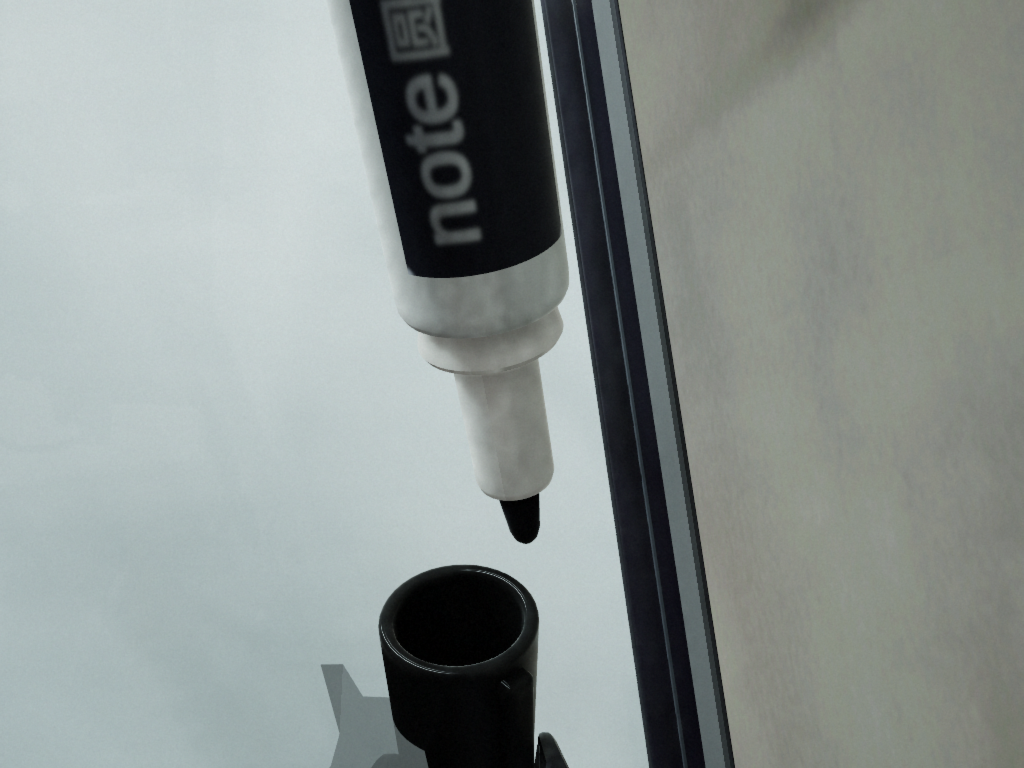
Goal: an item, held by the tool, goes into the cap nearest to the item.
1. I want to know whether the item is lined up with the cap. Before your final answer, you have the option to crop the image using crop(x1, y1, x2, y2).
crop(290, 248, 810, 768)
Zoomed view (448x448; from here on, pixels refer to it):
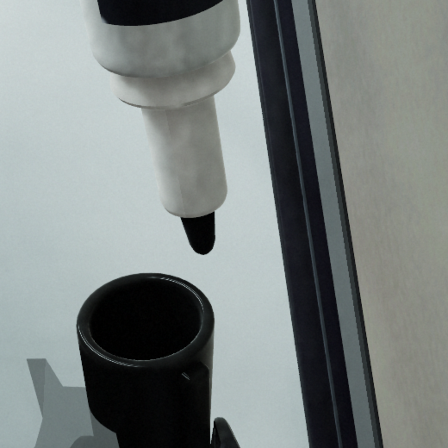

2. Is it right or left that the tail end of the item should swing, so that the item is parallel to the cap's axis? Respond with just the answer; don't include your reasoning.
Right

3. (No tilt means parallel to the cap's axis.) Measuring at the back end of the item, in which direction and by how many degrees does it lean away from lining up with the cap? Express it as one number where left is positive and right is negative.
+8°

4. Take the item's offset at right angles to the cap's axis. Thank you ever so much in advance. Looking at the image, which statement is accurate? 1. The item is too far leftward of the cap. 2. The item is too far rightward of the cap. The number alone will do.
2

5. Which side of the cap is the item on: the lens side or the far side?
the far side

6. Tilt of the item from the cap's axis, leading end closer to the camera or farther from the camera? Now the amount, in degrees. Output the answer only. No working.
Closer, 1°

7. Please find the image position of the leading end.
(204, 252)

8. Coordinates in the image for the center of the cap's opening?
(145, 316)

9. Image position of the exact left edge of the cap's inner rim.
(88, 318)

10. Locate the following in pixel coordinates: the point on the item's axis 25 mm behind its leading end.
(169, 55)

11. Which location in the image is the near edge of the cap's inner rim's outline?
(144, 358)

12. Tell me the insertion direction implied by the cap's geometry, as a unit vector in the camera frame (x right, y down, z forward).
[0.01, 0.86, 0.52]

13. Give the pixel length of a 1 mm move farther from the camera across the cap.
6.7

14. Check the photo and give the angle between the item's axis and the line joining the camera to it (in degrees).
52°

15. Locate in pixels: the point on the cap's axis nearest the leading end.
(145, 315)

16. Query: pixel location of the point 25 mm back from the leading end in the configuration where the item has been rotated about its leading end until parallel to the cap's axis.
(203, 54)

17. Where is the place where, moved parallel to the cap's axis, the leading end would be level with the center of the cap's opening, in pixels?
(204, 253)
